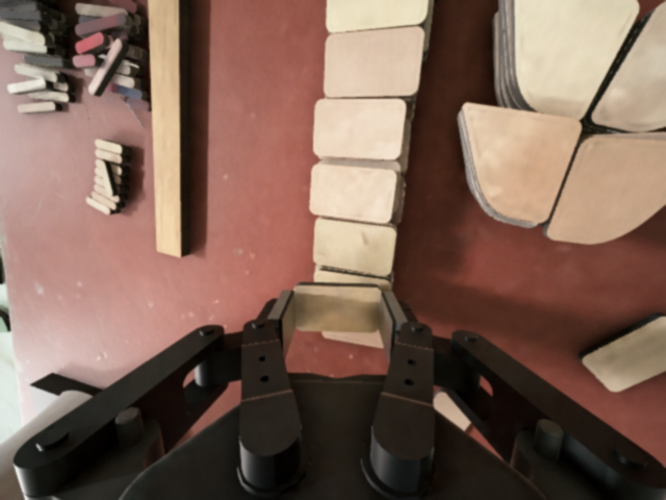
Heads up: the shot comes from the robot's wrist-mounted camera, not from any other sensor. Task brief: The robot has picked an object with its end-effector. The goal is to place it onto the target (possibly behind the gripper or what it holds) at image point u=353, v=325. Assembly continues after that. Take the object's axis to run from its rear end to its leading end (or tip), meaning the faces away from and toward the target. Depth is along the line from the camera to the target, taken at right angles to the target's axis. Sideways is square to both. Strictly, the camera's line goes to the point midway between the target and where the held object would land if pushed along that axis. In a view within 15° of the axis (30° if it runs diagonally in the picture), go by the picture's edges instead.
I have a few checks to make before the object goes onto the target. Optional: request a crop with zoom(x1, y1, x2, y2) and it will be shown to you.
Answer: zoom(270, 150, 520, 400)
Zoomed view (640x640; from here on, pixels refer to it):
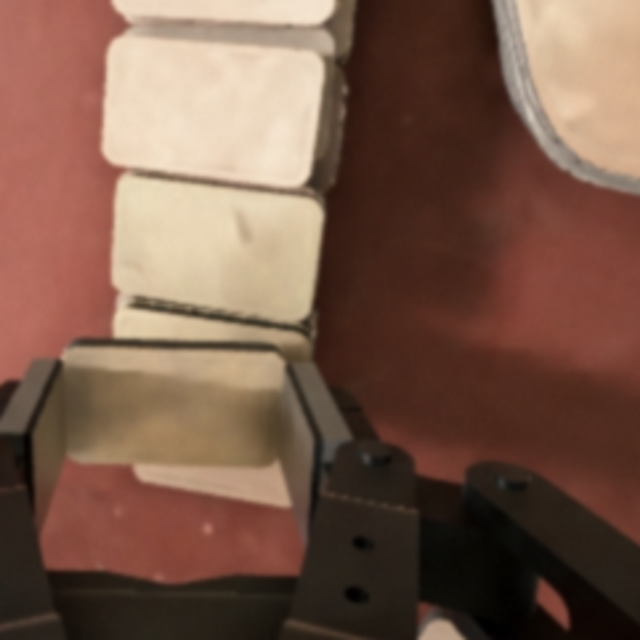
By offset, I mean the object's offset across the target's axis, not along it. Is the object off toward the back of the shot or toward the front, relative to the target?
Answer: Toward the front
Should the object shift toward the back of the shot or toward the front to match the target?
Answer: Toward the back
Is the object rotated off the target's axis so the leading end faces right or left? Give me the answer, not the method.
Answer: left
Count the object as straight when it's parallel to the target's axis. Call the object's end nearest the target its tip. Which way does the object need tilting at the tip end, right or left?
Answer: Right
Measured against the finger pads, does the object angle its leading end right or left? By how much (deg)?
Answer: Can't tell exactly from this view: somewhere between 9° left and 20° right. I'd look again from closer, or from another side.
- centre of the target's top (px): (215, 449)
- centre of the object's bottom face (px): (172, 398)
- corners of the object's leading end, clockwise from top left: (64, 336), (285, 342), (275, 456), (67, 450)
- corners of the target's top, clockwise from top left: (133, 388), (306, 414), (299, 511), (132, 480)
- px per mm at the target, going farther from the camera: 3.1
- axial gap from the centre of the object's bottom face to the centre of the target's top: 34.3 mm
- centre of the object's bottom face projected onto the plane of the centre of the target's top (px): (207, 343)
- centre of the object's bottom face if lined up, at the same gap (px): (183, 522)
